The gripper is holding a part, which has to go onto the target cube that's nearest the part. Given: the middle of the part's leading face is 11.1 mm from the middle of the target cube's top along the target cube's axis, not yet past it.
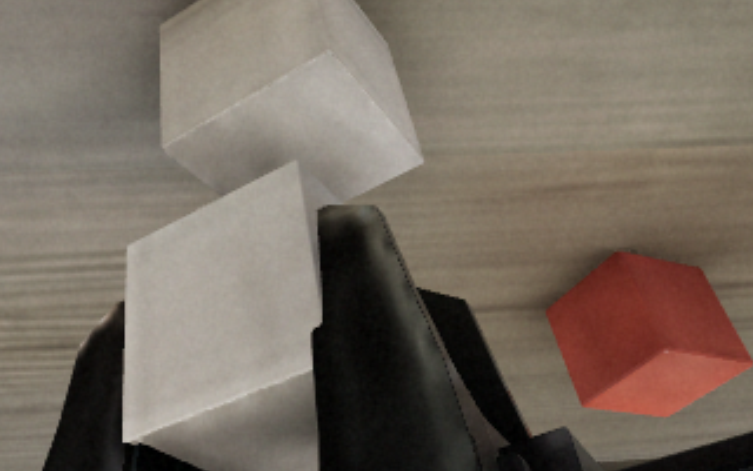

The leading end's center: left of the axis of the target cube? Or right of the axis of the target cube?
Left
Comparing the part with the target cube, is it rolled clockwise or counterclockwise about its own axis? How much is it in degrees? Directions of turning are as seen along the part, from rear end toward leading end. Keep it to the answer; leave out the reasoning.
Clockwise, 1°
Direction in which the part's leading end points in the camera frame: [-0.08, -0.75, 0.66]
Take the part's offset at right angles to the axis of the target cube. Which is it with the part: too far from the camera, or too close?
Too far from the camera, 6.8 mm.
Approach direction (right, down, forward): [-0.09, -0.74, 0.67]
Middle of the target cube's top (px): (297, 156)
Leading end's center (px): (266, 250)
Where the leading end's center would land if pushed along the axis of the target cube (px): (259, 192)
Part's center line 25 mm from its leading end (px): (285, 415)
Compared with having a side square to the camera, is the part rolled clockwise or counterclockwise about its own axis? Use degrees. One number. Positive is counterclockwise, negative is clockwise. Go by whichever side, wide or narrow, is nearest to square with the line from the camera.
30
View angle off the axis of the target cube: 48°
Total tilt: 1°
